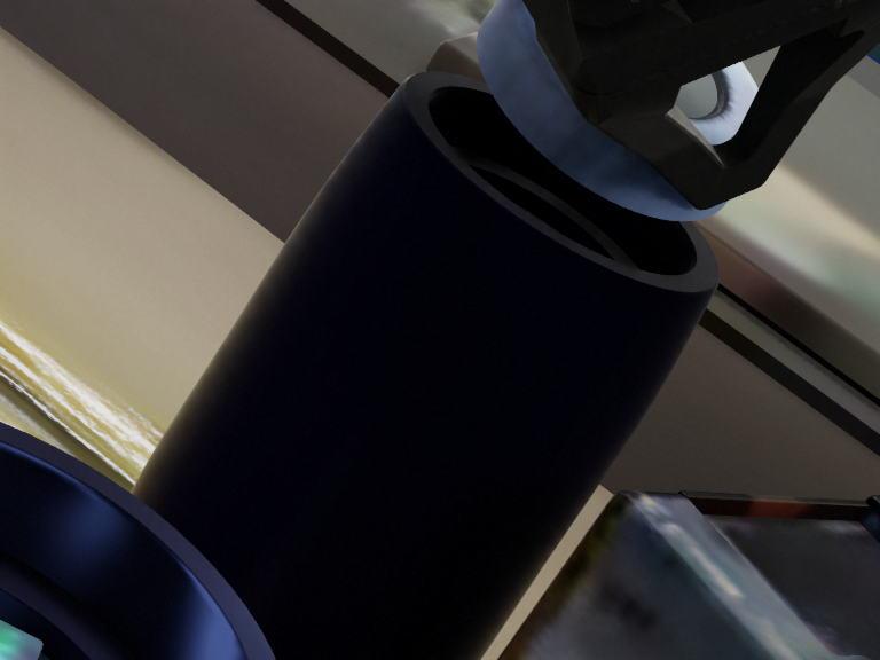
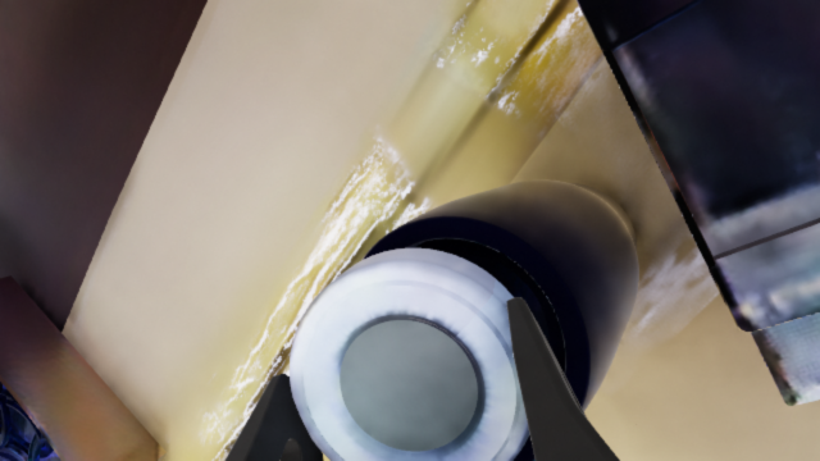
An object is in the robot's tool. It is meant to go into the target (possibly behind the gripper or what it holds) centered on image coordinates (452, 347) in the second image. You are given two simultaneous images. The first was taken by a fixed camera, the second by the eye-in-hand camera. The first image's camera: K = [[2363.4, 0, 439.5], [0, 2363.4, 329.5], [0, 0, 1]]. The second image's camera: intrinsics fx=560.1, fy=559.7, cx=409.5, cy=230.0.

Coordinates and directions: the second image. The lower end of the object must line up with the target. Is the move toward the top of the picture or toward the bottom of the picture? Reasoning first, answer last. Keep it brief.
Leading end at (418, 361), target at (452, 347)
Gap along the axis ≈ 15.8 mm
Pushed straight in, it lands at (442, 342)
Its miss has a component of 3.9 px toward the top of the picture
Scale that way ≈ 3.4 px/mm
Offset = 3.9 / 3.4 = 1.1 mm
=> Down
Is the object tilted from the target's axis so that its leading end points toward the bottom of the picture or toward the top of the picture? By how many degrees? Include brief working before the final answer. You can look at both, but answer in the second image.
Leading end at (418, 361)
10 mm back along its center line: (410, 378)
If it were straight, that would be at (401, 375)
The difference has a component of 1.6 px toward the bottom of the picture
At about 3.94 px/mm, that's 1.6 / 3.94 = 0.4 mm
Its tail end leans asin(0.4 / 10) = 2° that way, so its leading end points toward the top of the picture
=> Up, 2 deg
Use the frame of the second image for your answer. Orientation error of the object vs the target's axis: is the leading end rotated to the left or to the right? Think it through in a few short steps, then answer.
Leading end at (418, 361)
10 mm back along its center line: (410, 378)
If it were straight, that would be at (401, 375)
The difference has a component of 9.2 px to the right
At about 3.8 px/mm, that's 9.2 / 3.8 = 2.4 mm
Its tail end leans asin(2.4 / 10) = 14° that way, so its leading end points to the left
=> Left
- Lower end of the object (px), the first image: (607, 108)
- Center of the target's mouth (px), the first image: (563, 178)
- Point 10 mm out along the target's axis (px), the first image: (590, 137)
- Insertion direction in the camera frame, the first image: [-0.51, 0.78, 0.37]
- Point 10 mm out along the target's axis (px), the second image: (438, 360)
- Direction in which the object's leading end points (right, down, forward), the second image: [0.21, -0.19, 0.96]
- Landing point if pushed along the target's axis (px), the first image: (564, 173)
